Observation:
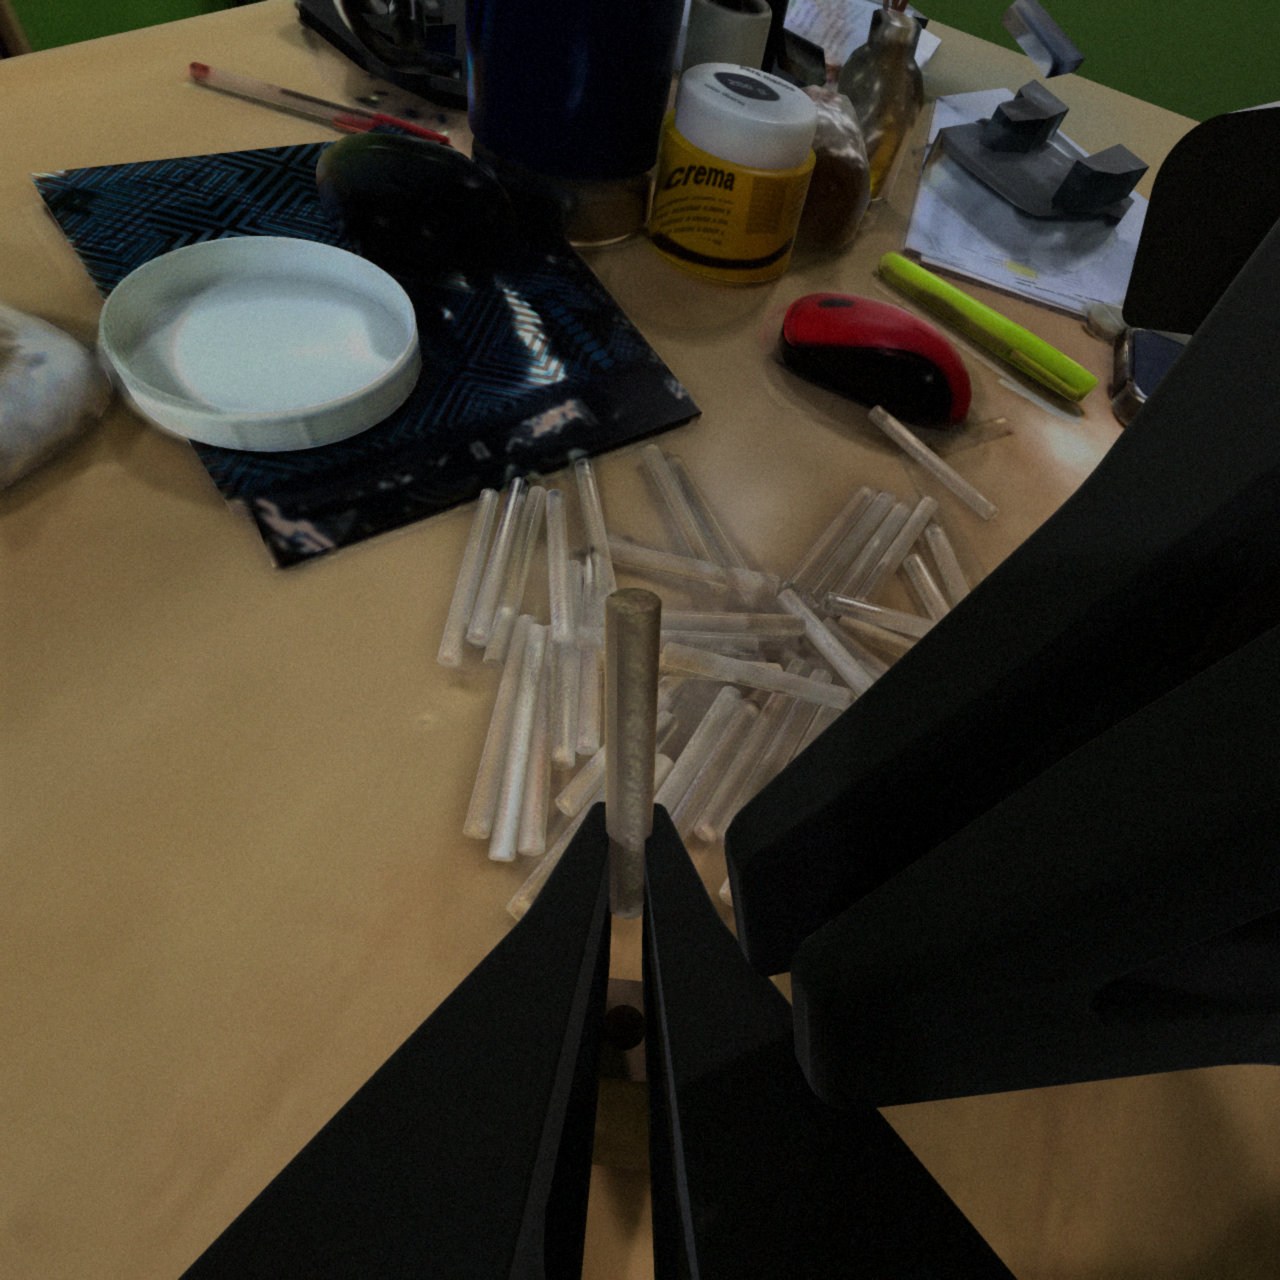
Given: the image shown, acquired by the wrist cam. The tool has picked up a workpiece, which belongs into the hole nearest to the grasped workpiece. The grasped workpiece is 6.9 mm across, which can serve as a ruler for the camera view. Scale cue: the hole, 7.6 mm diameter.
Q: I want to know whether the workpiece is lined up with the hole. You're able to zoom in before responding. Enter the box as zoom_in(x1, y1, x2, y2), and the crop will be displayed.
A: zoom_in(420, 760, 820, 1160)
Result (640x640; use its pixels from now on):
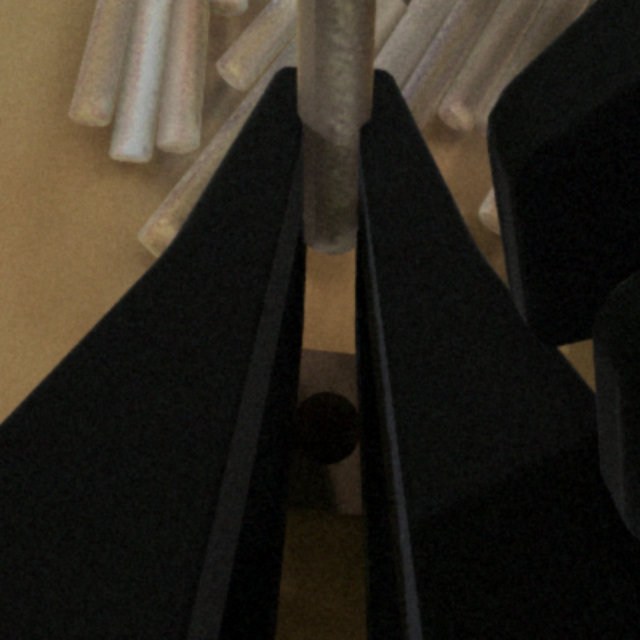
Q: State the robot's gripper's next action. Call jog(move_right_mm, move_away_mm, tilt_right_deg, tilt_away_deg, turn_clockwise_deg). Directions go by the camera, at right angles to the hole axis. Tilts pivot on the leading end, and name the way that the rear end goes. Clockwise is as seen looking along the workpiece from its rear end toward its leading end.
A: jog(0.1, -6.0, 1, -4, 0)
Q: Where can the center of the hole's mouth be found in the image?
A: (326,427)
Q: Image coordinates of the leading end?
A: (333,227)
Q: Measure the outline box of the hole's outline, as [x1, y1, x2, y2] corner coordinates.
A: [291, 391, 361, 465]
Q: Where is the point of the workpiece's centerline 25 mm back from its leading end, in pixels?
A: (336,35)
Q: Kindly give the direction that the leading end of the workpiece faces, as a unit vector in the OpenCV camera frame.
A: [-0.02, 0.87, 0.49]
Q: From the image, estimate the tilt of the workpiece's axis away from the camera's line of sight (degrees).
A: 38°
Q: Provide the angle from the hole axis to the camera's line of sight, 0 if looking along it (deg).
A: 26°
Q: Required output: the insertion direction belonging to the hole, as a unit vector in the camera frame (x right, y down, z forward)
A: [-0.03, 0.84, 0.54]
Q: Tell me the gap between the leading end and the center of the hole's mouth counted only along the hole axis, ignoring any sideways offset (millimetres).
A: 26.4 mm
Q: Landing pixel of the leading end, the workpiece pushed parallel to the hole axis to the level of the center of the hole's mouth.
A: (327,372)
